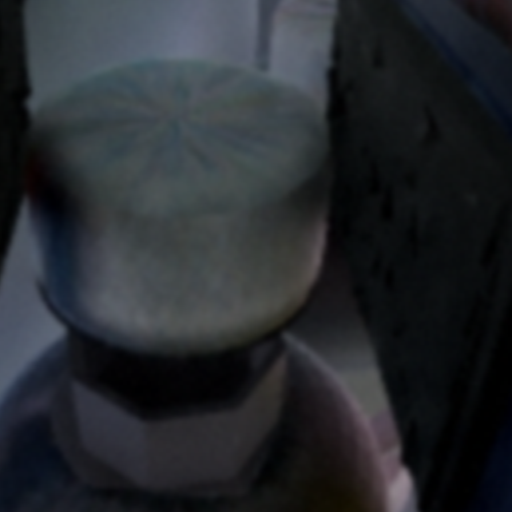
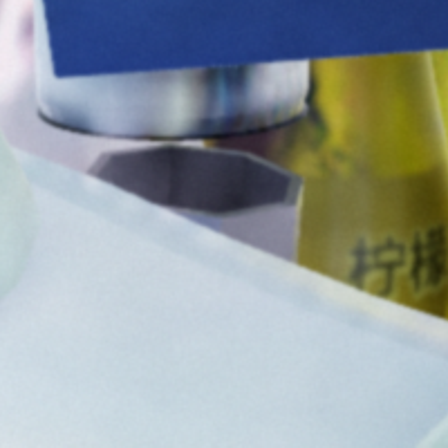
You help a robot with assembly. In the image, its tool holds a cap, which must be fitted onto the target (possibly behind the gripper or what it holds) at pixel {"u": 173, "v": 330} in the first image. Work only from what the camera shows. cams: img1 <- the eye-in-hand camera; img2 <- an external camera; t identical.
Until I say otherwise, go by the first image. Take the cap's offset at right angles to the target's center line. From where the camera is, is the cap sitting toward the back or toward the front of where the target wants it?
back

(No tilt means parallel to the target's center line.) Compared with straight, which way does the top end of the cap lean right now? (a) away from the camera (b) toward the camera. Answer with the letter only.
a
